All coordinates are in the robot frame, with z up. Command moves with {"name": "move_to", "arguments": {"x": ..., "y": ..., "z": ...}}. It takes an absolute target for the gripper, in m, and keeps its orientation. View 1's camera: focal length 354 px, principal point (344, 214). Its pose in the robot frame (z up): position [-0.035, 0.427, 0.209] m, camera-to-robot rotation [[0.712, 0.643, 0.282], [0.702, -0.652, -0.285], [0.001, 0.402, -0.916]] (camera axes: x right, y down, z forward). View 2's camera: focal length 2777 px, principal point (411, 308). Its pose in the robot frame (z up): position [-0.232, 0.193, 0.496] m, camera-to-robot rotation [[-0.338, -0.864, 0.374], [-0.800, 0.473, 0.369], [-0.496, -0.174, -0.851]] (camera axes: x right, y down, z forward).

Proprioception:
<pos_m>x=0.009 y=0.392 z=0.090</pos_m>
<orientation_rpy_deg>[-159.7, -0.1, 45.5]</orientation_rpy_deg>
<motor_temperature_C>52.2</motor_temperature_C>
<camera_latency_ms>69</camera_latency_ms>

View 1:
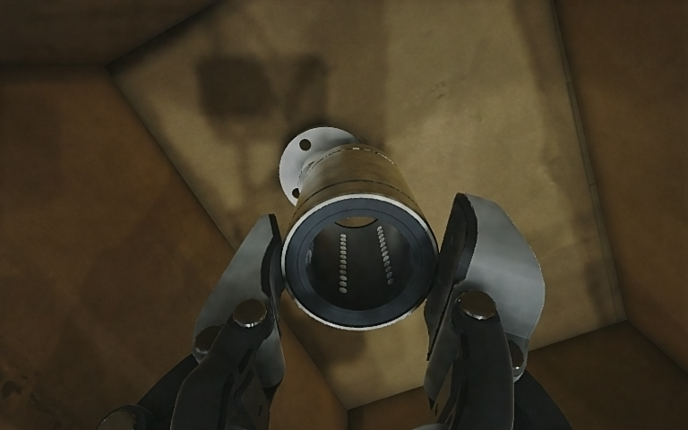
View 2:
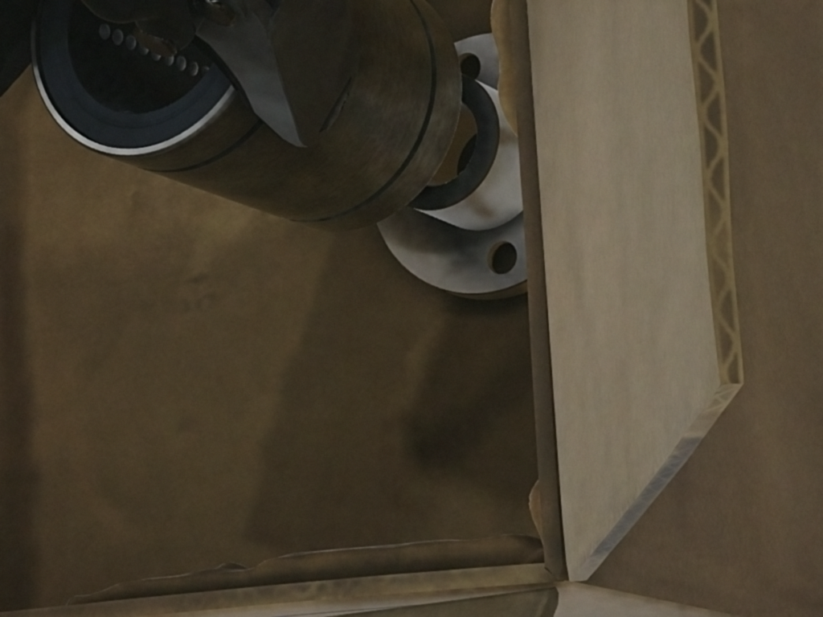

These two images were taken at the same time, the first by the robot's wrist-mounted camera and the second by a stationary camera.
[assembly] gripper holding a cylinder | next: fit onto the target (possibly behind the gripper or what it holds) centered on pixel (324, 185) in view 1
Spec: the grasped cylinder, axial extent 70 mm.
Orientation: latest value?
[-159.7, -0.1, 45.5]
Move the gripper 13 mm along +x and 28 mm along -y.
{"name": "move_to", "arguments": {"x": 0.022, "y": 0.364, "z": 0.090}}
